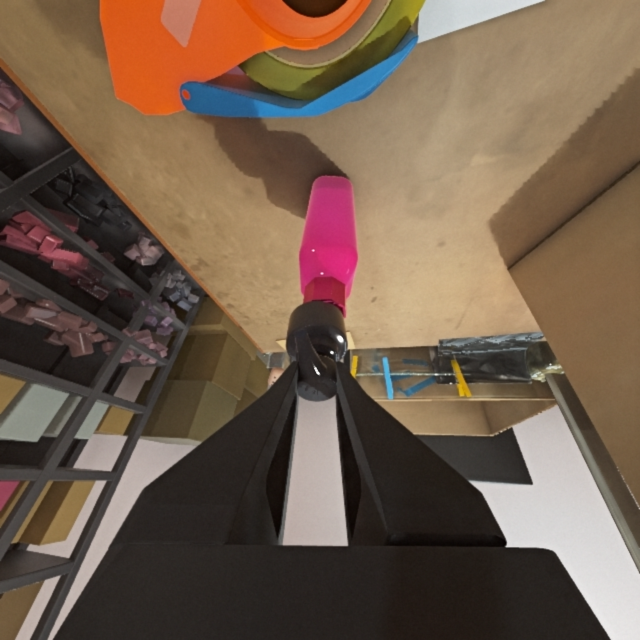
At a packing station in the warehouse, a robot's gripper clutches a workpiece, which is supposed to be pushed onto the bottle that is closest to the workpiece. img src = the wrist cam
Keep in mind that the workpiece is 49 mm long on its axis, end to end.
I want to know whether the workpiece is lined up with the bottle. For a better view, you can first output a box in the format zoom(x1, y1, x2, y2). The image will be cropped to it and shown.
zoom(240, 280, 430, 470)
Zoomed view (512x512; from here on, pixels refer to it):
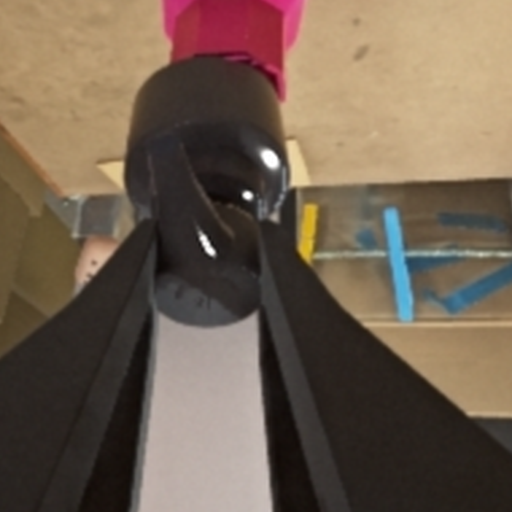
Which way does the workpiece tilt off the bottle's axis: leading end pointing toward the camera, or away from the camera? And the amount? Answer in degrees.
away, 19 deg
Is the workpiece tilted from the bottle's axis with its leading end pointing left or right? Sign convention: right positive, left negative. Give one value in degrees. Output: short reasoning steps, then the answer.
Leading end at [206, 119]
30 mm back along its center line: [207, 213]
If it were straight, that would be at [196, 239]
The difference has a component of 9.6 px right
At about 4.95 px/mm, that's 9.6 / 4.95 = 1.9 mm
Its tail end leans asin(1.9 / 30) = 4° that way, so its leading end points left
=> -4
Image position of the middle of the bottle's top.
[228, 89]
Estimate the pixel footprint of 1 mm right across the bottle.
4.1
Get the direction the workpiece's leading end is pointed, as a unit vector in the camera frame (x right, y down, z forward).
[-0.02, -0.60, 0.80]
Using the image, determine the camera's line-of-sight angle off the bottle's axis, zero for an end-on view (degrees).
54 deg
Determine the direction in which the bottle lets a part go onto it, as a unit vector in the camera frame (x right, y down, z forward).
[0.06, -0.82, 0.56]
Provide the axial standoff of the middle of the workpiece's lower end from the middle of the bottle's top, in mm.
9.1 mm
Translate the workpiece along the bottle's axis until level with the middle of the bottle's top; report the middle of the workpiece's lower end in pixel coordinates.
[209, 87]
